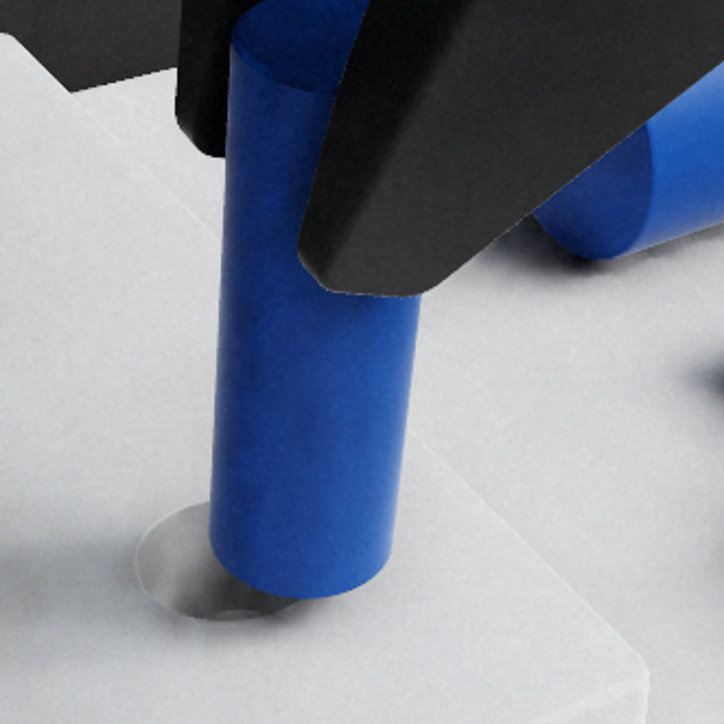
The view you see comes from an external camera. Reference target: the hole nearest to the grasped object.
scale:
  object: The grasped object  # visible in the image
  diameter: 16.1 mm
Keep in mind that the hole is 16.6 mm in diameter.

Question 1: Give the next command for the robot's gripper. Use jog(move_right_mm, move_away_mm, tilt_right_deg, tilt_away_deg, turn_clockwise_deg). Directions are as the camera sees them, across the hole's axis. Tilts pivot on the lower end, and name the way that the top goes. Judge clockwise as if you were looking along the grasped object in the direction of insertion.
jog(-6.3, 4.4, -4, 4, 0)
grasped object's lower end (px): (300, 536)
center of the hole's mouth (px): (230, 555)
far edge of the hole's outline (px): (229, 497)
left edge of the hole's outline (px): (136, 560)
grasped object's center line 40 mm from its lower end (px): (332, 146)
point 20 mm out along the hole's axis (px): (221, 372)
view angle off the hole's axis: 50 deg
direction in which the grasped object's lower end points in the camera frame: [-0.07, 0.84, 0.54]
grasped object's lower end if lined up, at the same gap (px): (228, 508)
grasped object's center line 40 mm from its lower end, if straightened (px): (290, 129)
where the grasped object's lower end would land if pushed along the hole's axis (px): (302, 584)
